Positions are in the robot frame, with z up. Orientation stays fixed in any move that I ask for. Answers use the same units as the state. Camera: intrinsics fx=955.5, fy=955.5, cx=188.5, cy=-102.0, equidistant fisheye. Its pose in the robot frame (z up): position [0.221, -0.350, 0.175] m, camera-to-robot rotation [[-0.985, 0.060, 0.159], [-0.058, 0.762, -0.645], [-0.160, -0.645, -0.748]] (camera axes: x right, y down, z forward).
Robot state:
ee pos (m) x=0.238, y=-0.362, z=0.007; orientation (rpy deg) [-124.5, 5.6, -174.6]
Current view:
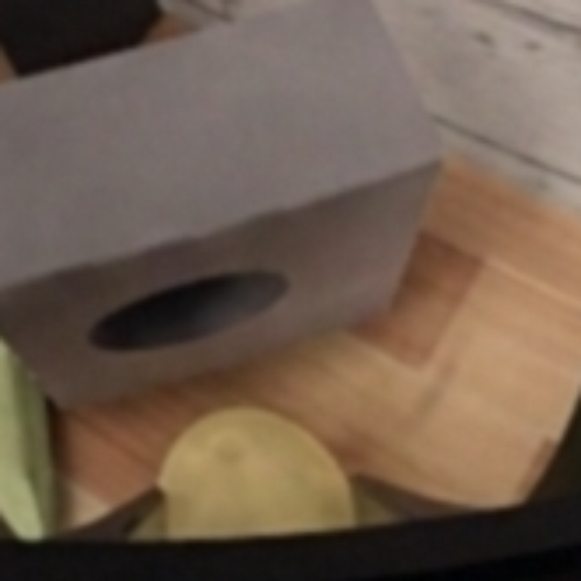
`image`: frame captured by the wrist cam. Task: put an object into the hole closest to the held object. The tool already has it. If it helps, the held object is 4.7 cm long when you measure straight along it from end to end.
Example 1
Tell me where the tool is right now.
x=0.238, y=-0.362, z=0.007
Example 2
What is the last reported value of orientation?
[-124.5, 5.6, -174.6]
